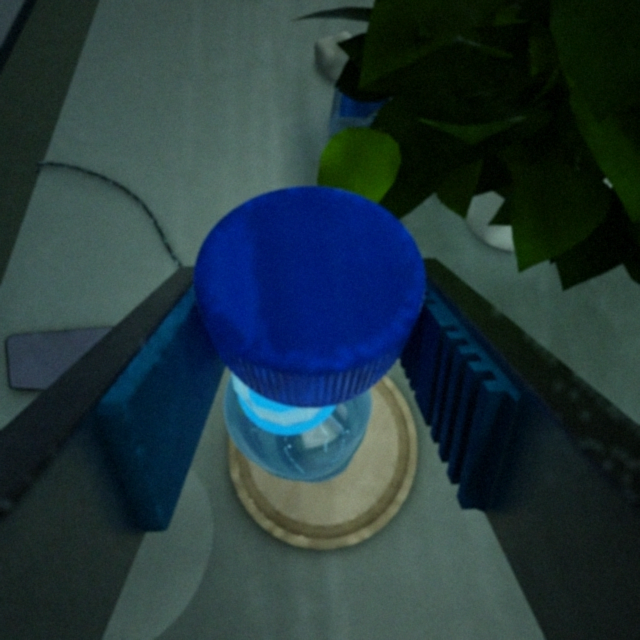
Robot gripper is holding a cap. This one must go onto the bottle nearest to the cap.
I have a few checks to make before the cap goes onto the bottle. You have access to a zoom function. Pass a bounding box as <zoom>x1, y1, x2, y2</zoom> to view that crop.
<zoom>130, 180, 450, 500</zoom>
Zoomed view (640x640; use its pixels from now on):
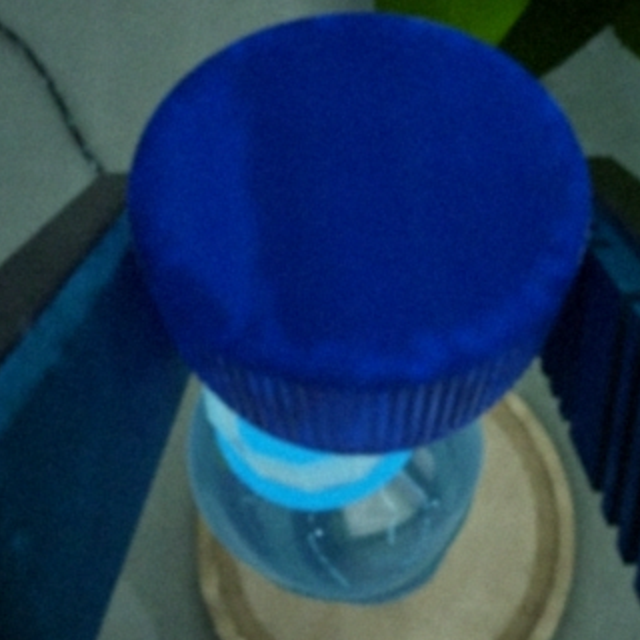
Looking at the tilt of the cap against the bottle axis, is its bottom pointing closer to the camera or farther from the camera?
closer
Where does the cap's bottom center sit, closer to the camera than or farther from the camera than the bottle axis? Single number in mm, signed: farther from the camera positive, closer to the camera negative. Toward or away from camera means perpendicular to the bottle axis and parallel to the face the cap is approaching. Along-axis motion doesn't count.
-8.3
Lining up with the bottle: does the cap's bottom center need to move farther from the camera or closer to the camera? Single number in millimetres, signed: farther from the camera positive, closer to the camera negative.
8.3
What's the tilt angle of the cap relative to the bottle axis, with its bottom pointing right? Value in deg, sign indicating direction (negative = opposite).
-5
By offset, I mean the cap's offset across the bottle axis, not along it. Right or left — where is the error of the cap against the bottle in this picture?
Right
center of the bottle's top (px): (304, 366)
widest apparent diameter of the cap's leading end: 367 px
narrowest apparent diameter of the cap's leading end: 318 px
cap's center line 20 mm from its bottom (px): (360, 164)
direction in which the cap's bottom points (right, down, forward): [-0.02, 0.50, 0.87]
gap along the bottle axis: 44.1 mm
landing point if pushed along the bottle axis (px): (379, 392)
